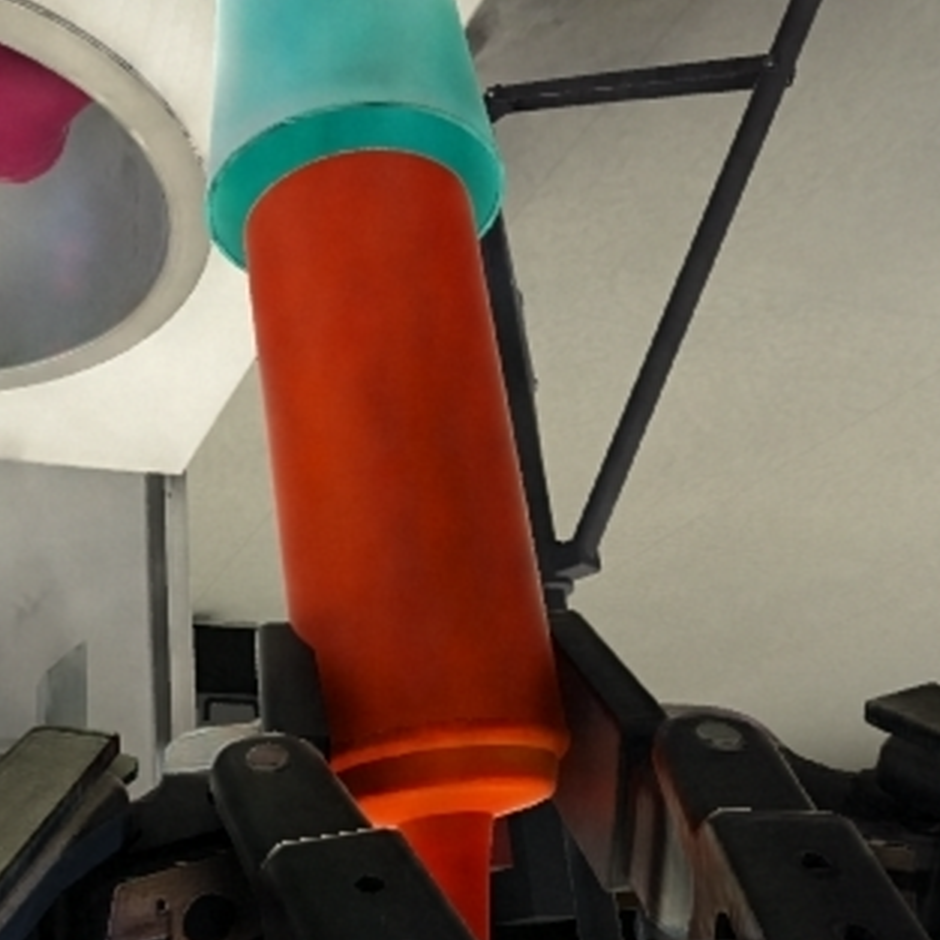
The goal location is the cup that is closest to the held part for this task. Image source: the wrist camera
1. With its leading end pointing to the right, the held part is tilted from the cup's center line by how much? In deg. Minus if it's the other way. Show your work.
Leading end at [356, 222]
50 mm back along its center line: [398, 512]
If it were straight, that would be at [386, 514]
The difference has a component of 11.9 px to the right
At about 7.11 px/mm, that's 11.9 / 7.11 = 1.7 mm
Its tail end leans asin(1.7 / 50) = 2° that way, so its leading end points to the left
Final answer: -2

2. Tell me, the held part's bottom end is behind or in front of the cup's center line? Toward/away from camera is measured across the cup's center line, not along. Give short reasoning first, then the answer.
Leading end at [356, 222], cup at [354, 209]
Gap along the axis ≈ 5.8 mm
Pushed straight in, it lands at [353, 192]
Its miss has a component of 17.1 px toward the viewer
Scale that way ≈ 3.94 px/mm
Offset = 17.1 / 3.94 = 4.3 mm
Final answer: In front

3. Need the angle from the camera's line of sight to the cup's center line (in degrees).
53

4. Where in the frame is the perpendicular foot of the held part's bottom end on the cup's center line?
[357, 238]

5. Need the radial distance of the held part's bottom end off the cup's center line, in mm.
4.3
